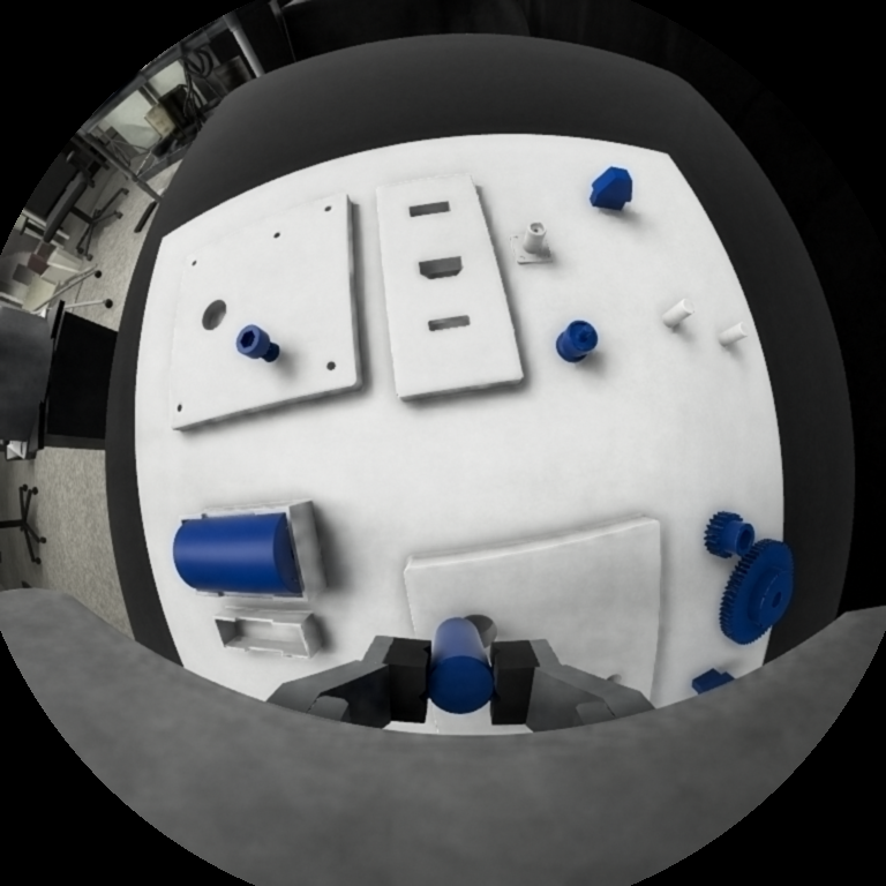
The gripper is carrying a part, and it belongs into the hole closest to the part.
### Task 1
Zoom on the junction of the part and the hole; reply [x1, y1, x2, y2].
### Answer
[350, 520, 590, 760]
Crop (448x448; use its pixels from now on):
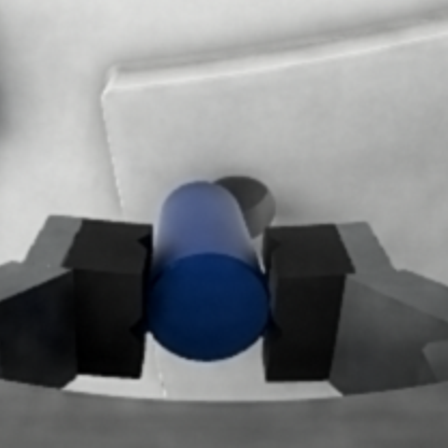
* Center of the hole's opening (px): (235, 210)
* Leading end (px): (200, 218)
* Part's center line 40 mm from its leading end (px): (205, 286)
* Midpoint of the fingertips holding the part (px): (206, 261)
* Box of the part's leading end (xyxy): [159, 180, 240, 254]
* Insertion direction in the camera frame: [0.05, 0.06, 1.00]
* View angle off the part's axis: 15 degrees
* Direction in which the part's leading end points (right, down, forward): [0.02, 0.32, 0.95]
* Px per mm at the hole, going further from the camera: 3.9
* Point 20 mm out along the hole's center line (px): (240, 262)
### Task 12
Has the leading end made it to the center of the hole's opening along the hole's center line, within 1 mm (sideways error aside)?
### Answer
No
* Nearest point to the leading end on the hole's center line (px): (236, 224)
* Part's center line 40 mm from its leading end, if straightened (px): (196, 347)
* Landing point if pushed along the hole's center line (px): (200, 204)
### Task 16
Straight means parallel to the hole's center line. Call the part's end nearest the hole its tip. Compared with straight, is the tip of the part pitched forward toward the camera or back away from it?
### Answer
The tip is pitched back away from the camera.
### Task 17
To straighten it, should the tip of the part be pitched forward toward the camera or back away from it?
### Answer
The tip should be pitched forward toward the camera.
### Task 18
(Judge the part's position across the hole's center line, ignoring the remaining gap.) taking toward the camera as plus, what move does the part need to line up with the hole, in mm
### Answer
-1.8 mm
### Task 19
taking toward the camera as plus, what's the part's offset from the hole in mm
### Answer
+1.8 mm
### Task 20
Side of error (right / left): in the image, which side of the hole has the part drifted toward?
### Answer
Left
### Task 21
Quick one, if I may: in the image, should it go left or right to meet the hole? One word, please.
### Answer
right
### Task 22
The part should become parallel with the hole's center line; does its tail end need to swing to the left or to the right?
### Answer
Left
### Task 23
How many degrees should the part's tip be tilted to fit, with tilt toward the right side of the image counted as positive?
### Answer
2°
